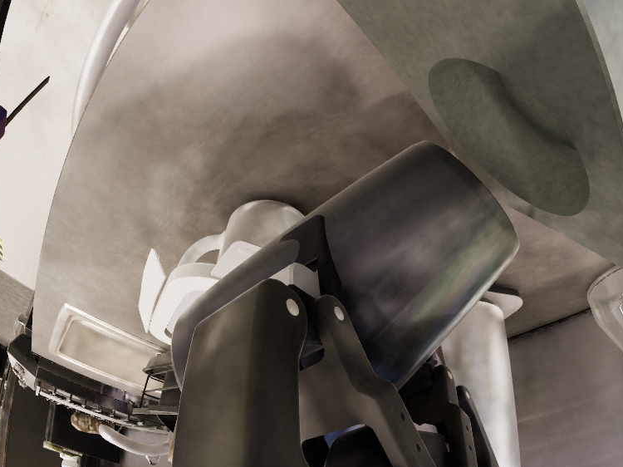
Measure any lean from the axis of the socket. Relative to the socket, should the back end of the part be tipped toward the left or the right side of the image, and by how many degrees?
Toward the right side, 4 degrees
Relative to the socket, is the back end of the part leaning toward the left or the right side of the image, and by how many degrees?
Toward the left side, 4 degrees
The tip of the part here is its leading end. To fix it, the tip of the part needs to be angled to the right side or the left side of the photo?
It needs to be angled to the left side.
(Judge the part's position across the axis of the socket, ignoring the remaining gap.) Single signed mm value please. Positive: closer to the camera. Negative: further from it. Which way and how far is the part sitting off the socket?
-22
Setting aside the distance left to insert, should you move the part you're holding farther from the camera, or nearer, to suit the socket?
Nearer
